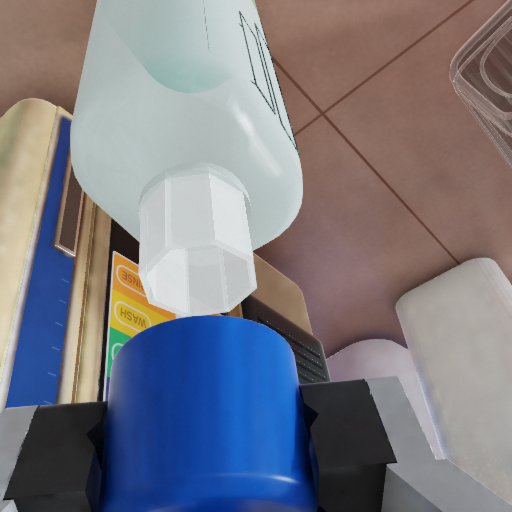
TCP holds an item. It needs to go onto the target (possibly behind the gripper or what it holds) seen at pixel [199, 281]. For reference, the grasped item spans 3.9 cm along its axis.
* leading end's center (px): (204, 367)
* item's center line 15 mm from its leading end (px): (208, 459)
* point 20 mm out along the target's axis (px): (204, 368)
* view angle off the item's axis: 58 degrees
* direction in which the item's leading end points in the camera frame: [-0.10, -0.73, 0.68]
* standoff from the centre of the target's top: 23 mm
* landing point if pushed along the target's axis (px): (198, 262)
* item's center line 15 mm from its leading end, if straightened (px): (210, 458)
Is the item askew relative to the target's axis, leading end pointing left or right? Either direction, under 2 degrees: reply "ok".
ok
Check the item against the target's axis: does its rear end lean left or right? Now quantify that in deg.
1 degree left
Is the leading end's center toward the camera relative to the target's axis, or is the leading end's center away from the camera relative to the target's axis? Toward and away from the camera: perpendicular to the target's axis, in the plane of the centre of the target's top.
toward
